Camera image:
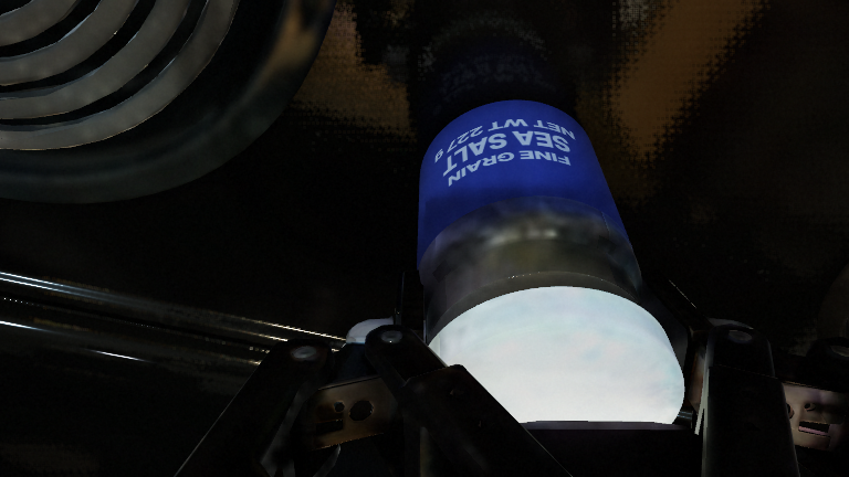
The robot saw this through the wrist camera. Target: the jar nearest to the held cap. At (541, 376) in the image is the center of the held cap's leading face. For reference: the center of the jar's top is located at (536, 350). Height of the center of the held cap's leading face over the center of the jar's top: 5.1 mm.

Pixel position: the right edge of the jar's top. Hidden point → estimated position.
(650, 332)
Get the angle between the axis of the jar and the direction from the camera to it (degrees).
53.6
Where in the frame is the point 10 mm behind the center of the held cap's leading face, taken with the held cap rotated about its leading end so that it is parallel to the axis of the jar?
(548, 410)
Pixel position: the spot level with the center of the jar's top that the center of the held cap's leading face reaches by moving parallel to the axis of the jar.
(538, 360)
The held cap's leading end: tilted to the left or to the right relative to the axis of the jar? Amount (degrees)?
0.9 deg left
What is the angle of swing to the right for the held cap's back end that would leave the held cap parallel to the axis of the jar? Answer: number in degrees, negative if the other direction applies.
-0.9
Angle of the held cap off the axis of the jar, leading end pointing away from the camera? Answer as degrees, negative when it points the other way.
3.1
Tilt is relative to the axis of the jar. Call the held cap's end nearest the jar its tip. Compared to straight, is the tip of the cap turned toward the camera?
No
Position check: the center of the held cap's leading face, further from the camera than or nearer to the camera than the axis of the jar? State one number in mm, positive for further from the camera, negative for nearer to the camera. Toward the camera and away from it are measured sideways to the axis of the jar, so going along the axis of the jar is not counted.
4.7
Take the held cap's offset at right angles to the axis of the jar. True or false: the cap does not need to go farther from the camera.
True
